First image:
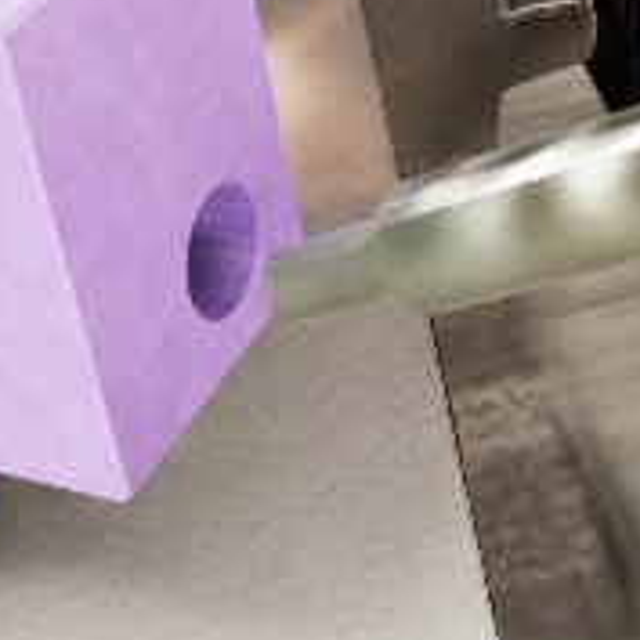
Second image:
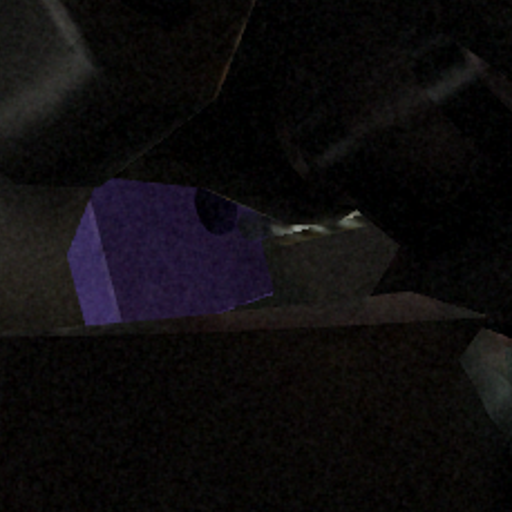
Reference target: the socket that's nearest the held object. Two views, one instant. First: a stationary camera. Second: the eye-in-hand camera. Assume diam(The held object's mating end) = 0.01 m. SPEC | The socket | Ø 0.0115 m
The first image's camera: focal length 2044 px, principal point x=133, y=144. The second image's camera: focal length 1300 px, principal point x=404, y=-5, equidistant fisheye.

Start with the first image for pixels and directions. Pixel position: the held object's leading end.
x=289, y=286
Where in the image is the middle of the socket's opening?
x=222, y=251
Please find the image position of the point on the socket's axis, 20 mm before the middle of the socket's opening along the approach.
x=447, y=288
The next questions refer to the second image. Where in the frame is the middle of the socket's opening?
x=216, y=205
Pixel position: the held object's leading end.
x=252, y=225
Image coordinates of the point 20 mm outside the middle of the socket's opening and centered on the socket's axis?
x=297, y=186
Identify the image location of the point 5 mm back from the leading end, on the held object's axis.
x=264, y=222
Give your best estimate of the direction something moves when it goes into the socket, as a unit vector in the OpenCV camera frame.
[-0.81, 0.27, 0.51]
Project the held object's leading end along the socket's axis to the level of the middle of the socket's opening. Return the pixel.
x=216, y=233
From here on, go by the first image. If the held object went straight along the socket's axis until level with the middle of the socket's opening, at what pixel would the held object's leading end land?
x=189, y=269
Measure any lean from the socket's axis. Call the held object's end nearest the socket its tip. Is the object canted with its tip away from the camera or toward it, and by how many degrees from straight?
Tip away from the camera, 14°
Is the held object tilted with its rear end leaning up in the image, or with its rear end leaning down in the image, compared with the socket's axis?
Up
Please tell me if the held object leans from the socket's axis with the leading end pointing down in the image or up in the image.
Down
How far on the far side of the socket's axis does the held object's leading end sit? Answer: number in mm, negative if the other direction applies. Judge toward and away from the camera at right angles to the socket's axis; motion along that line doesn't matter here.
-5
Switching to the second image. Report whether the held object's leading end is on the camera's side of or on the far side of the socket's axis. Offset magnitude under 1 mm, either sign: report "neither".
Camera's side
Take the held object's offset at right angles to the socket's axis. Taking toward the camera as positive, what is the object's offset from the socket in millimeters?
2 mm
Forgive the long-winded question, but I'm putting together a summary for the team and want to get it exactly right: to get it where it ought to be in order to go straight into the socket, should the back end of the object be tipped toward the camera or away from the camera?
Away
